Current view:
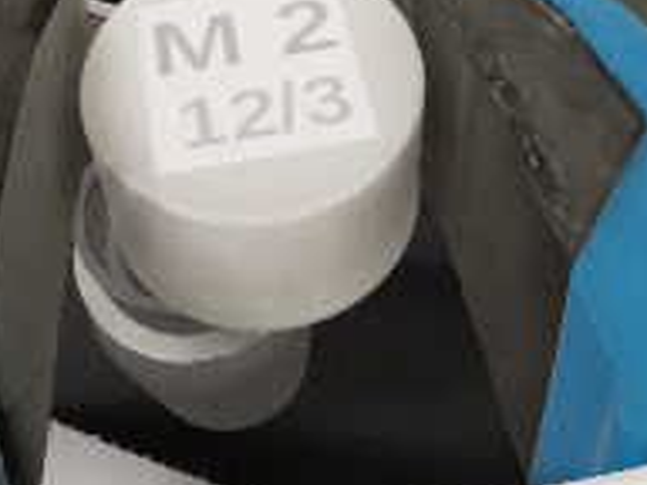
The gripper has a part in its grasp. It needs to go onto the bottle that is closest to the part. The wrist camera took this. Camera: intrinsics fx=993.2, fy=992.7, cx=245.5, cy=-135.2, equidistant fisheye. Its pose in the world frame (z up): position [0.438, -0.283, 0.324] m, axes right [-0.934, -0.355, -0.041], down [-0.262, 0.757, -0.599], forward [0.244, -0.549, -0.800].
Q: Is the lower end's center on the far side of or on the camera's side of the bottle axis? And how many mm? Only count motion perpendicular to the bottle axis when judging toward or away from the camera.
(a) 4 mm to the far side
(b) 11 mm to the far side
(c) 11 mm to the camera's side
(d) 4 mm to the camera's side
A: c

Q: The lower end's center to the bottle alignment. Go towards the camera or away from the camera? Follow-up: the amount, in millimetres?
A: 11 mm away

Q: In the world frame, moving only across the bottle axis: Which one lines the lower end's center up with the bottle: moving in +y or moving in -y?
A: -y

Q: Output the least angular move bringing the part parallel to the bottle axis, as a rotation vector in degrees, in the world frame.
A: [-11, -6, 0]

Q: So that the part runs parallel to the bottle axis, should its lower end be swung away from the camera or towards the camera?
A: Away

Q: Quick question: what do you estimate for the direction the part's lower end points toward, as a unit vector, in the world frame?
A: [-0.10, 0.19, -0.98]

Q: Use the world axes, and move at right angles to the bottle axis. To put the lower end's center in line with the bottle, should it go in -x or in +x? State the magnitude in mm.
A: 18 mm +x

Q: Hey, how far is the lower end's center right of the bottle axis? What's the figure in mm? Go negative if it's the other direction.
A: 14

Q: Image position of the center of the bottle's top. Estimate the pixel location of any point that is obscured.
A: (170, 213)

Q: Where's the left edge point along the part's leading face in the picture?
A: (112, 223)

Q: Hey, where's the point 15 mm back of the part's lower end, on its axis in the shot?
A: (256, 128)

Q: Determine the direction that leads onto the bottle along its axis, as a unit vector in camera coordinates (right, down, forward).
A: [0.04, 0.60, 0.80]

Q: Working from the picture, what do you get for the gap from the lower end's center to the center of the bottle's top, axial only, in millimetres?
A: 36

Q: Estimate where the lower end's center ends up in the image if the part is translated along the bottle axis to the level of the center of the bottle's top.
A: (268, 256)

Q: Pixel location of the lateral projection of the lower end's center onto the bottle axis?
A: (142, 138)

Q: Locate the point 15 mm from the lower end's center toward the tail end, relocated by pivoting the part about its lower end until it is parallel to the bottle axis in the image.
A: (260, 152)
